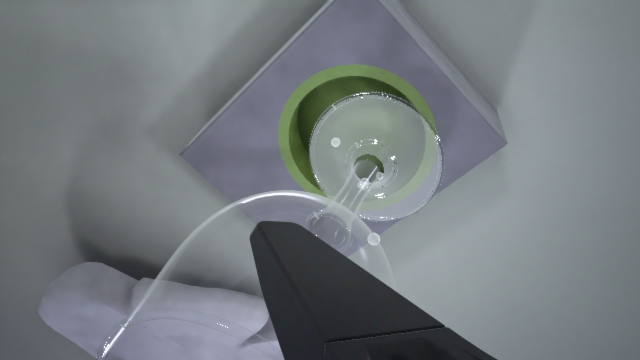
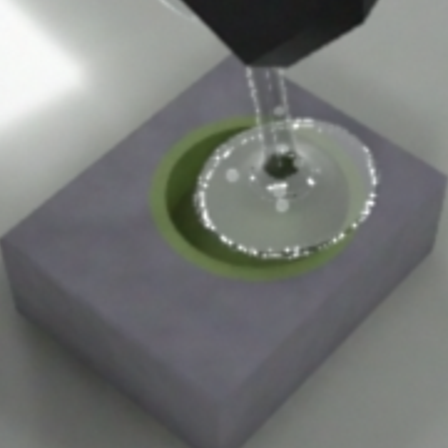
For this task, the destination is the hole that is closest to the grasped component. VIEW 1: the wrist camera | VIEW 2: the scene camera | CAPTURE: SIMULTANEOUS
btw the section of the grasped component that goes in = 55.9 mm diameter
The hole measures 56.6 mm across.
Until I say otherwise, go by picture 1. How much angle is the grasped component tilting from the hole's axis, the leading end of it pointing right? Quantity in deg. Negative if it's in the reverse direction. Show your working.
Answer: Leading end at (375, 158)
50 mm back along its center line: (341, 212)
If it were straight, that would be at (364, 225)
The difference has a component of 24.9 px left
At about 3.06 px/mm, that's 24.9 / 3.06 = 8.1 mm
Its tail end leans asin(8.1 / 50) = 9° that way, so its leading end points right
Answer: +9
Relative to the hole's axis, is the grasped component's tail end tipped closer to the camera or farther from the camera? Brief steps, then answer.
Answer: Leading end at (375, 158)
50 mm back along its center line: (341, 212)
If it were straight, that would be at (364, 225)
The difference has a component of 7.0 px closer to the camera
At about 2.57 px/mm, that's 7.0 / 2.57 = 2.7 mm
Its tail end leans asin(2.7 / 50) = 3° that way, so its leading end points farther from the camera
Answer: Closer
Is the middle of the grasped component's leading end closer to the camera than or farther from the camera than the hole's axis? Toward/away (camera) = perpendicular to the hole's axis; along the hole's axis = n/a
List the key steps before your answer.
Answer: Picture 1: leading end at (375, 158), hole at (355, 142)
Picture 2: leading end at (287, 190), hole at (257, 193)
Let g be the gap along the axis, d the offset away from picture 1's camera, and s the offset to the right in picture 1
s ≈ 9.0 mm
In picture 1 it looks 4.6 mm out along the axis: 0.42 g + 0.9 d - 0.04 s = 4.6
In picture 2 it looks 1.2 mm out along the axis: 0.65 g - 0.76 d - 0.03 s = 1.2
Solving: g = 5.6 mm, d = 2.9 mm
Answer: Farther
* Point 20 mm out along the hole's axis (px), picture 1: (350, 164)
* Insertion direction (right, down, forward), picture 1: [0.16, -0.47, 0.87]
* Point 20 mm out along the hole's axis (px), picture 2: (258, 149)
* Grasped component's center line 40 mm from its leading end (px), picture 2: (268, 90)
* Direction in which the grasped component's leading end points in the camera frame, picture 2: [0.14, 0.63, 0.76]
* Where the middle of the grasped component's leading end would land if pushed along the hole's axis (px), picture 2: (286, 202)
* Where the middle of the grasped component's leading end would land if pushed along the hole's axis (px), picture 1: (375, 152)
